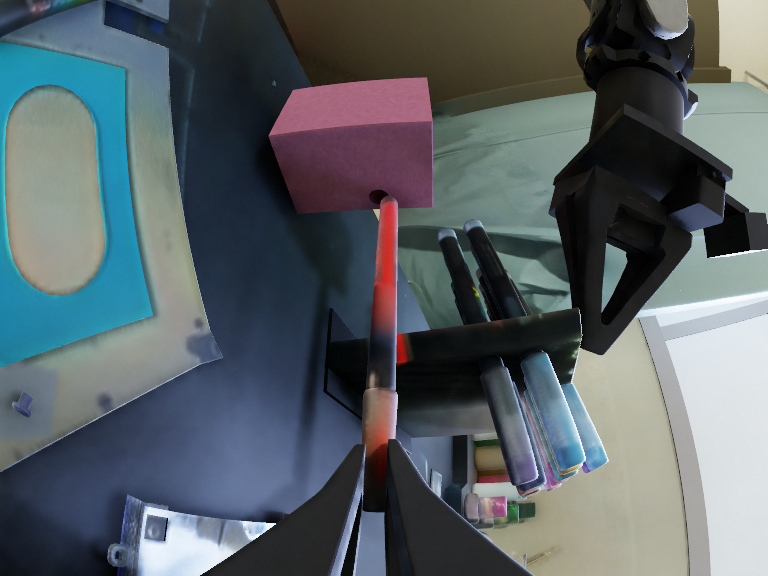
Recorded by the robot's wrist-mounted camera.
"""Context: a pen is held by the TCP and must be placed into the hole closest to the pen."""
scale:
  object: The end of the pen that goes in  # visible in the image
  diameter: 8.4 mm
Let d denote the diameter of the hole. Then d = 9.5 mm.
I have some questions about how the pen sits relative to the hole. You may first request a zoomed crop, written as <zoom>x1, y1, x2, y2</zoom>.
<zoom>330, 150, 430, 250</zoom>
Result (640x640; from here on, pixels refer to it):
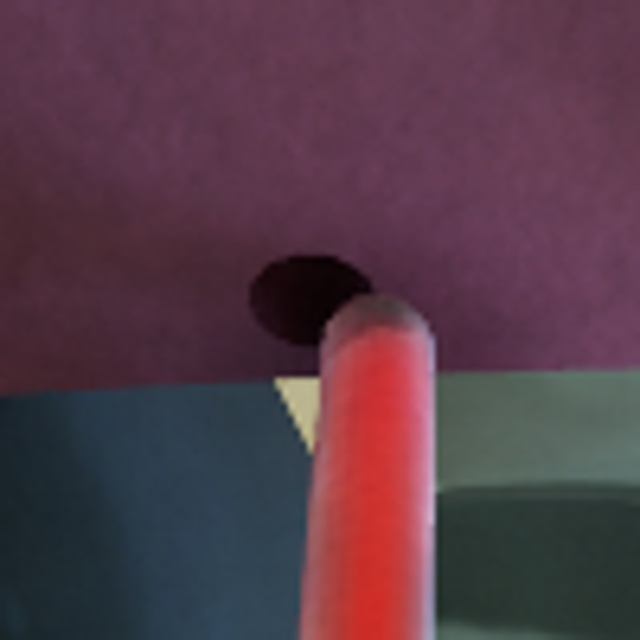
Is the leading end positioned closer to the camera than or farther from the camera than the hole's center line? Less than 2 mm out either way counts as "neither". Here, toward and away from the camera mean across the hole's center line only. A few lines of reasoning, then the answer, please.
Leading end at x=378, y=322, hole at x=312, y=301
Gap along the axis ≈ 1.5 mm
Pushed straight in, it lands at x=379, y=308
Its miss has a component of 2.8 px farther from the camera
Scale that way ≈ 10.01 px/mm
Offset = 2.8 / 10.01 = 0.3 mm
Final answer: neither
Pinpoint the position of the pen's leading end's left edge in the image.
x=326, y=319
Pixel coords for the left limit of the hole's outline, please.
x=247, y=297
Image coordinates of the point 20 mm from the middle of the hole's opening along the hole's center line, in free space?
x=296, y=500
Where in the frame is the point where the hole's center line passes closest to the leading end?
x=311, y=315
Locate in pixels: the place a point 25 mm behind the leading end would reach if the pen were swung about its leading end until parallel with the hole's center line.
x=365, y=581
